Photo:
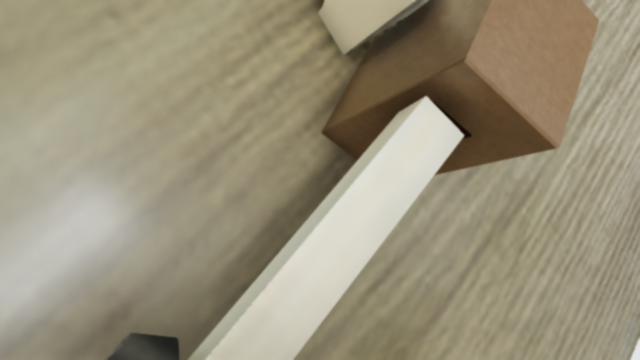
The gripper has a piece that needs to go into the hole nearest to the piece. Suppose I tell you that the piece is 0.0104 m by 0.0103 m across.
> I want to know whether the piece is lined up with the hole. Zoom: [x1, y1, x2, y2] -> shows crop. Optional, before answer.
[260, 10, 560, 310]
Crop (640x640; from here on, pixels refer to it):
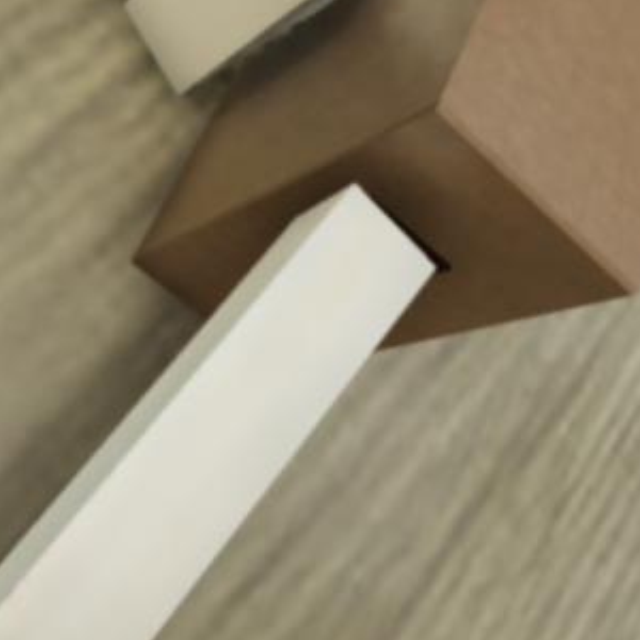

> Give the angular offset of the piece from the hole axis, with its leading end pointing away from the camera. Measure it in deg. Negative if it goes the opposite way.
0

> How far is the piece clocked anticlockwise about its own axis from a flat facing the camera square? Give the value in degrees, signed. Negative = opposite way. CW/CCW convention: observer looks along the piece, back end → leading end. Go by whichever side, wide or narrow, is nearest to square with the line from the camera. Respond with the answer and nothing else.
-15

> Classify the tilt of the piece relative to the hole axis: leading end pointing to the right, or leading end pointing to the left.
right

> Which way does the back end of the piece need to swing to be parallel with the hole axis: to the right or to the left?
right

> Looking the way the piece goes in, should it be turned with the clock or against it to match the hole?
With it

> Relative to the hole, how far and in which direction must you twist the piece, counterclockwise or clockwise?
Twist it 7° clockwise.

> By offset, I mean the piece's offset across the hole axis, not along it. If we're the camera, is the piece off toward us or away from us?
toward us

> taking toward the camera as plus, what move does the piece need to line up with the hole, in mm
-5.6 mm

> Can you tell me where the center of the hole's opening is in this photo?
(370, 248)

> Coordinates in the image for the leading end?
(363, 240)

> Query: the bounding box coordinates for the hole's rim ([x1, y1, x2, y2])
[291, 194, 454, 293]

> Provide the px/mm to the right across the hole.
10.7

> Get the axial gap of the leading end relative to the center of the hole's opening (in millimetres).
3.3

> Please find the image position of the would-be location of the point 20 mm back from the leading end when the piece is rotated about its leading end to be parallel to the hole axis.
(277, 431)

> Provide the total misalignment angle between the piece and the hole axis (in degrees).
12
